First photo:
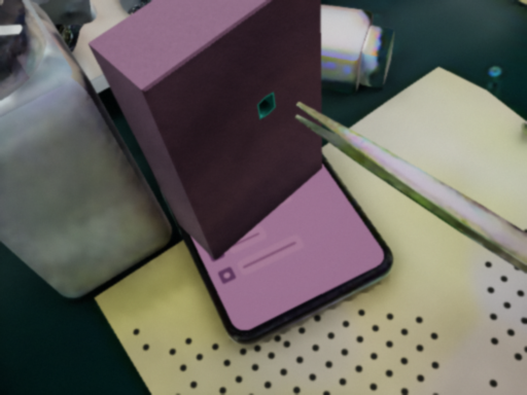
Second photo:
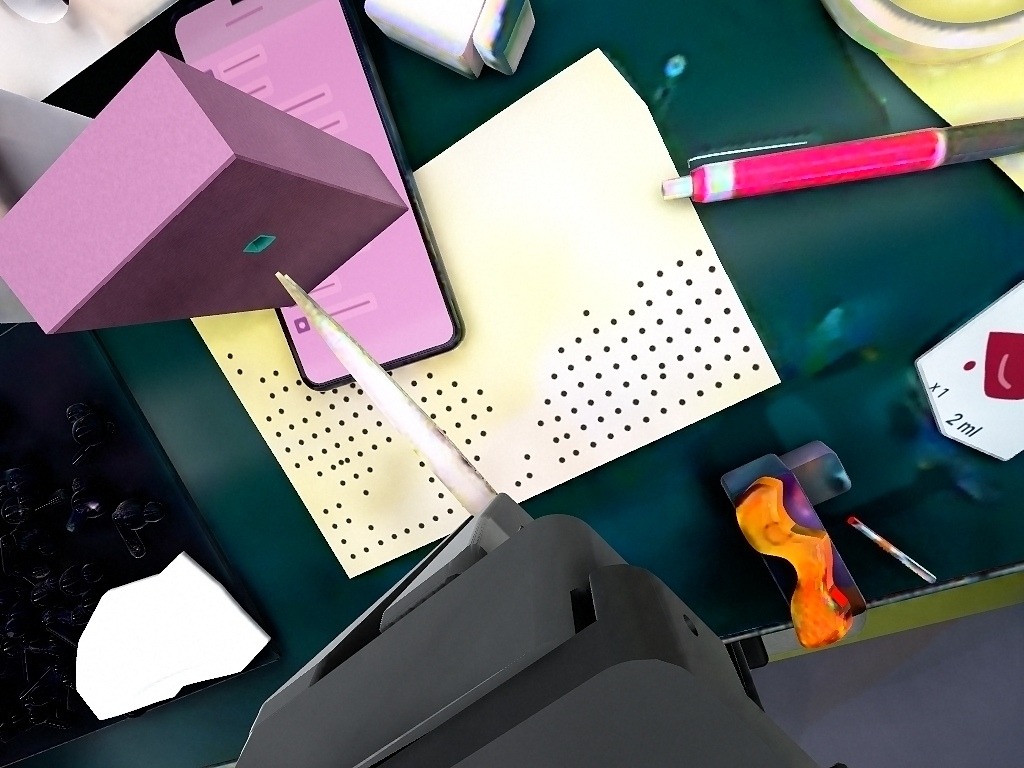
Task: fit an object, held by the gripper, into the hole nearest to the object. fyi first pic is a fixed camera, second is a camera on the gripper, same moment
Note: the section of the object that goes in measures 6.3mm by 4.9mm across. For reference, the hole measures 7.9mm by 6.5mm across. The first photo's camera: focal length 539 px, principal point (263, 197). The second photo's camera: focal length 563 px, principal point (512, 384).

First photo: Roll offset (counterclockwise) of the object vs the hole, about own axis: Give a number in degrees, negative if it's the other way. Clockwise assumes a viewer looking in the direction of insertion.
-12
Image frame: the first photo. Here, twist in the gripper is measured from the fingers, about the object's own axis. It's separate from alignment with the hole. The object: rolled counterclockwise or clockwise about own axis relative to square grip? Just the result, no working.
Clockwise
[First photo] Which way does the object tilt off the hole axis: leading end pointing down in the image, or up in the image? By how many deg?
Down, 4 deg
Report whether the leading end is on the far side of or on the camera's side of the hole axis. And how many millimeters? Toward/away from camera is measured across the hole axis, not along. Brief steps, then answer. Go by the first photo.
The first photo: leading end at (296, 109), hole at (266, 105)
The second photo: leading end at (280, 274), hole at (259, 243)
Let g be the gap along the axis, d the offset away from the first photo's camera, and s the offset downward in the first photo
s ≈ -5.0 mm
In the first photo it looks 8.6 mm out along the axis: 0.86 g + 0.52 d + 0.01 s = 8.6
In the second photo it looks -0.3 mm across the axis (right is positive): 0.81 d - 0.58 s = -0.3
Solving: g = 12.4 mm, d = -4.0 mm
Answer: Camera's side, 4.0 mm
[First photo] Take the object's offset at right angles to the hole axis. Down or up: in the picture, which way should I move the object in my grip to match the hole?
down
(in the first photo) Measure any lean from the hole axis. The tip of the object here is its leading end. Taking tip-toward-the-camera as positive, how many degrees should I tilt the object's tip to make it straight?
-3 degrees
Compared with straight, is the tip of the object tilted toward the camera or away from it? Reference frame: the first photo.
The tip is tilted 3° toward the camera.
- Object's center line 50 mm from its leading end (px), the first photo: (430, 193)
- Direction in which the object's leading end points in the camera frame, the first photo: [-0.74, -0.54, 0.39]
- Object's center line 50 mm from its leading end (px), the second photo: (399, 408)
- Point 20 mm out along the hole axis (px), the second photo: (301, 300)
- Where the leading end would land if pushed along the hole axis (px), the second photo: (253, 237)
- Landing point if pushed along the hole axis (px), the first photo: (270, 90)
